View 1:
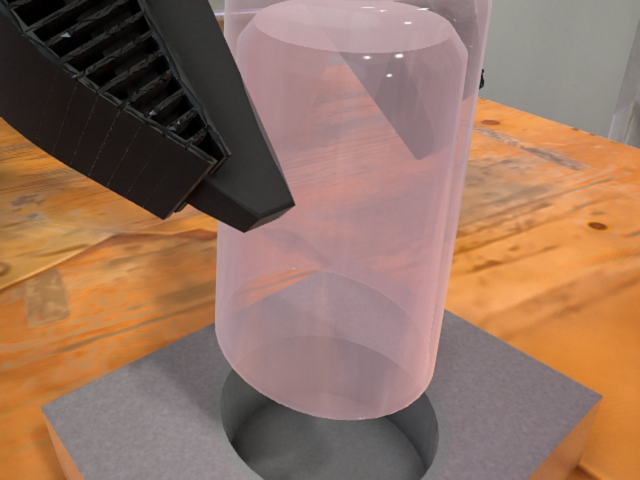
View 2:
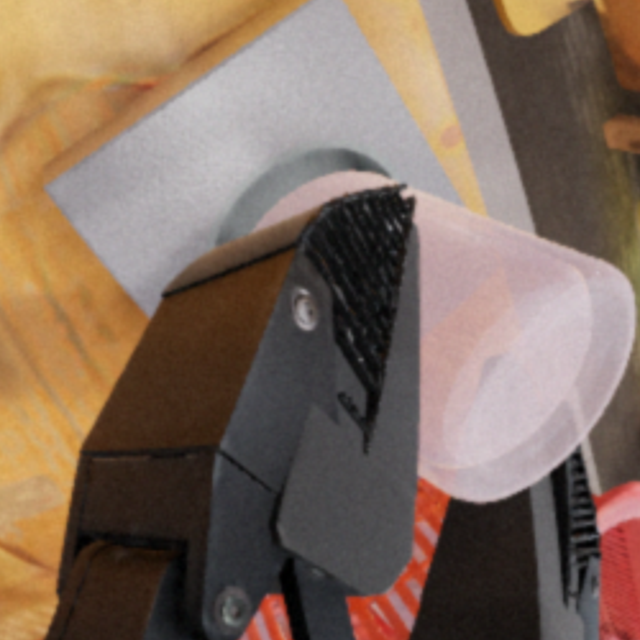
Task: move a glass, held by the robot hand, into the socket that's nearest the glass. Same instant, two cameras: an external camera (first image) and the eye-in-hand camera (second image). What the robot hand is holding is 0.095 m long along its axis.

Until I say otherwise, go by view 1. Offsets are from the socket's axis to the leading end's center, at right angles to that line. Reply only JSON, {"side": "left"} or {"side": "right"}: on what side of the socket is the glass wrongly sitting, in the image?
{"side": "left"}

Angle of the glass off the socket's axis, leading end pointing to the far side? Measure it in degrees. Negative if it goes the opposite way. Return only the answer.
3.2

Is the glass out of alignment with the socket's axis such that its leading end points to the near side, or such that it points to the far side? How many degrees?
3.2° to the far side

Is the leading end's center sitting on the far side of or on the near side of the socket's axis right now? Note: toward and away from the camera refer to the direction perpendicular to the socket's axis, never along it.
far side

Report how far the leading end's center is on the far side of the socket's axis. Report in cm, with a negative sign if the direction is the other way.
0.4

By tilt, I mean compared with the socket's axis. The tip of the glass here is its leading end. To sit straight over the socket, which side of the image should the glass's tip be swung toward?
Right

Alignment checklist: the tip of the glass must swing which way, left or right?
right

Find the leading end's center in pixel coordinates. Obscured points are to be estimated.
[322, 333]

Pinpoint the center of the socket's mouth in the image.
[326, 406]

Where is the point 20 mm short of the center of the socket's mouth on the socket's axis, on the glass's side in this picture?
[326, 354]

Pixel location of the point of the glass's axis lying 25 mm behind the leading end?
[328, 261]

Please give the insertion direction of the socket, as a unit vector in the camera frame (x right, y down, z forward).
[0.00, 0.87, 0.49]

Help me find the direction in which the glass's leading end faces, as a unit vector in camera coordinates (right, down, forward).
[-0.06, 0.84, 0.54]

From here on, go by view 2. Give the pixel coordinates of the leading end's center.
[329, 268]

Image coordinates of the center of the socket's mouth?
[311, 241]

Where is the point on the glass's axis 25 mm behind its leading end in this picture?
[373, 294]

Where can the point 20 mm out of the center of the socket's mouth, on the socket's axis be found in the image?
[336, 261]

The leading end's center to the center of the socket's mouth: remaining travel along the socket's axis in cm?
2.4 cm

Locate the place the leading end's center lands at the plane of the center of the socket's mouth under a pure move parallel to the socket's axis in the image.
[299, 244]

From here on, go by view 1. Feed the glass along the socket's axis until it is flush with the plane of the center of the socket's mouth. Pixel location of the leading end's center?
[322, 395]
